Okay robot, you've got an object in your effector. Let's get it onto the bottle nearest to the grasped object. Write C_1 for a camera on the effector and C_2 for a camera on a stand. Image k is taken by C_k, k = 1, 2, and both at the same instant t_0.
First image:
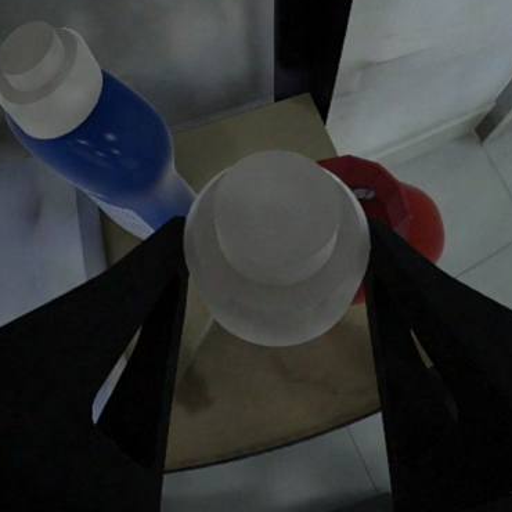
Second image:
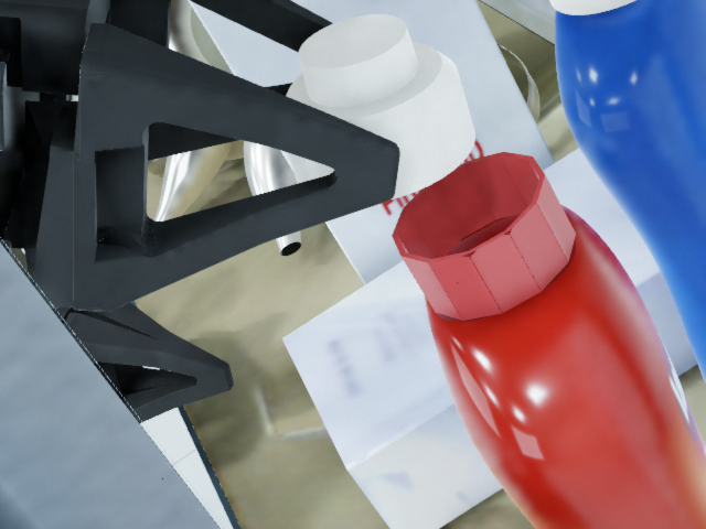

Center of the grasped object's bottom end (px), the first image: [276, 262]
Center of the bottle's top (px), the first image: [349, 214]
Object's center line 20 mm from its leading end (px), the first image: [276, 231]
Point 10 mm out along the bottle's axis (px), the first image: [354, 204]
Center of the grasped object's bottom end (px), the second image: [385, 154]
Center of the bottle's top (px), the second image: [467, 205]
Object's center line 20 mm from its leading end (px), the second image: [365, 87]
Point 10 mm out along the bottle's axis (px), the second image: [449, 174]
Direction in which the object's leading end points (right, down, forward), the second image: [0.25, 0.80, 0.55]
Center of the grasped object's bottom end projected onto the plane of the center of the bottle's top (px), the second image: [402, 184]
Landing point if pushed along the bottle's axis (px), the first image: [276, 267]
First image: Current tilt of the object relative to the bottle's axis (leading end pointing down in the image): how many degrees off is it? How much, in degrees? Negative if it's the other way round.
13
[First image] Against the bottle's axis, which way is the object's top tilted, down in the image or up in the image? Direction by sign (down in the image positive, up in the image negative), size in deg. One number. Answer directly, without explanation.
-13
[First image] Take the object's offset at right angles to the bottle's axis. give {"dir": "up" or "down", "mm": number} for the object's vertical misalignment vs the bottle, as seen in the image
{"dir": "down", "mm": 16.6}
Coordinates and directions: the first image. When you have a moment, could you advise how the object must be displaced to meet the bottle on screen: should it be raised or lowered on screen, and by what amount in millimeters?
Raised, 16.6 mm
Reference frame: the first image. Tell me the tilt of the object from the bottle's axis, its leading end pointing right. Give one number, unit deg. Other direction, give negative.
0
